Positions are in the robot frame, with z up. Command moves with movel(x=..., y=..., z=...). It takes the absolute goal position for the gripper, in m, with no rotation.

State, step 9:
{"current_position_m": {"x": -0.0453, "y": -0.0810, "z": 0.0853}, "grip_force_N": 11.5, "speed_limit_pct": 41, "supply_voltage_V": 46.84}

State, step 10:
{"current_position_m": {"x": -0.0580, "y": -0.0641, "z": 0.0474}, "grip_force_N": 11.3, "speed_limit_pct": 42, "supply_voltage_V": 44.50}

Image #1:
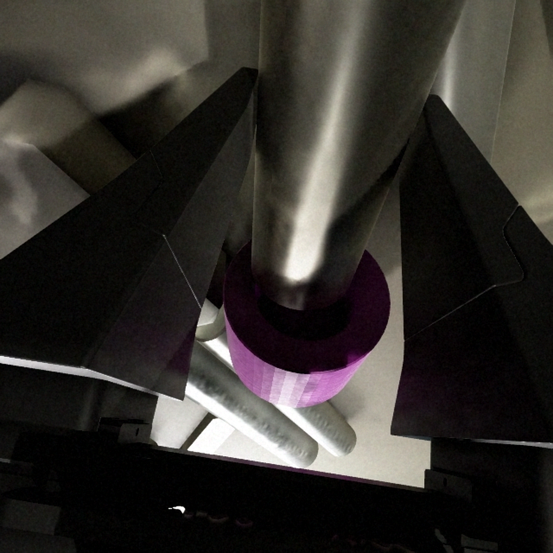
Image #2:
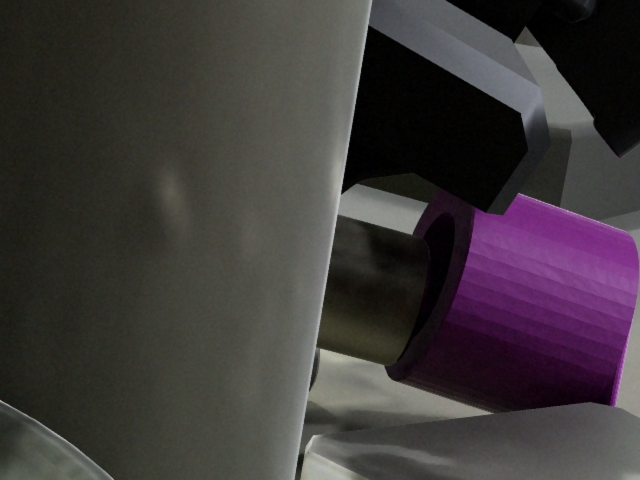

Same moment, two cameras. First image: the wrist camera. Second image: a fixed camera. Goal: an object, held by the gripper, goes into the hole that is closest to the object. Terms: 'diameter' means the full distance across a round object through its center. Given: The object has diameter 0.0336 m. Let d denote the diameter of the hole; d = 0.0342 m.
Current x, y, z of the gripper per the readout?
{"x": -0.0580, "y": -0.0641, "z": 0.0474}
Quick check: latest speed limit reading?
42%
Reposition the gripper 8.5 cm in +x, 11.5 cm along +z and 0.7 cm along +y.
movel(x=0.0270, y=-0.0571, z=0.1624)
